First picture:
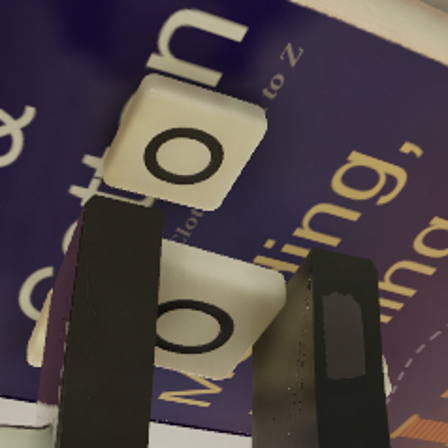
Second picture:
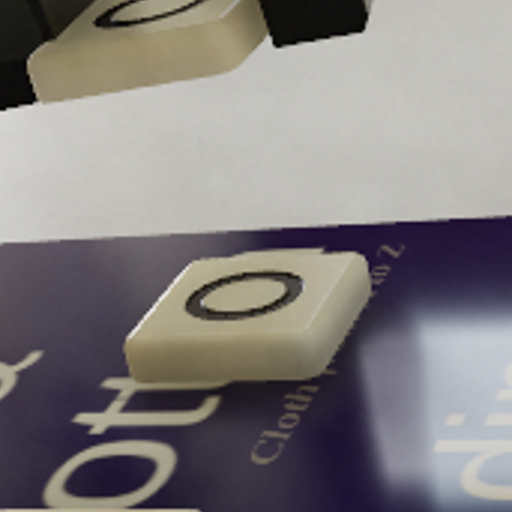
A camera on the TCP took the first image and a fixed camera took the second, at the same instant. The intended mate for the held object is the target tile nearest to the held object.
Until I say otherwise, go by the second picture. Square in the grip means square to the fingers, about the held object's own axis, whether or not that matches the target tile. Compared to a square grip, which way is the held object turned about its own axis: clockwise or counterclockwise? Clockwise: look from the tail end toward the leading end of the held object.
Clockwise
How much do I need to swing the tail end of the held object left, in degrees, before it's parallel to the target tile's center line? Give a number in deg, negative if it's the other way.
-4
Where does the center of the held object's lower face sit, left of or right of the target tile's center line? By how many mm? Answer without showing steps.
Left, 1.8 mm
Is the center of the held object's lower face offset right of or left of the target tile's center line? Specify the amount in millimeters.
Left, 1.8 mm
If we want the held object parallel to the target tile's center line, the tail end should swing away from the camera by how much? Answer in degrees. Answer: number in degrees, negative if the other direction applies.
-1
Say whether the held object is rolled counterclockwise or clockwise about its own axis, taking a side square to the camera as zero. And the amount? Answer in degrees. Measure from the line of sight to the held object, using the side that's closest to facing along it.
Clockwise, 26 degrees
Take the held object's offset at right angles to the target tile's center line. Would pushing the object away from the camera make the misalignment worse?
No
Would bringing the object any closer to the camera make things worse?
Yes
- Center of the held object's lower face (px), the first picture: (187, 301)
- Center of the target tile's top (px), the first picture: (184, 156)
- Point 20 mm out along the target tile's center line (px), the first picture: (197, 255)
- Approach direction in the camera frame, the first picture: [-0.11, -0.79, 0.60]
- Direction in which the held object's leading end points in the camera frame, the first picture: [-0.04, -0.79, 0.61]
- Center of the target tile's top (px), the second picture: (245, 294)
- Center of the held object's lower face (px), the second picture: (171, 52)
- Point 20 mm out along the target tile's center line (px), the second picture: (202, 96)
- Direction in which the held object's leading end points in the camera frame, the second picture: [0.28, 0.89, 0.37]
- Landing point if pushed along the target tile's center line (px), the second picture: (228, 309)
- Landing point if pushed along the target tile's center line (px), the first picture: (172, 170)
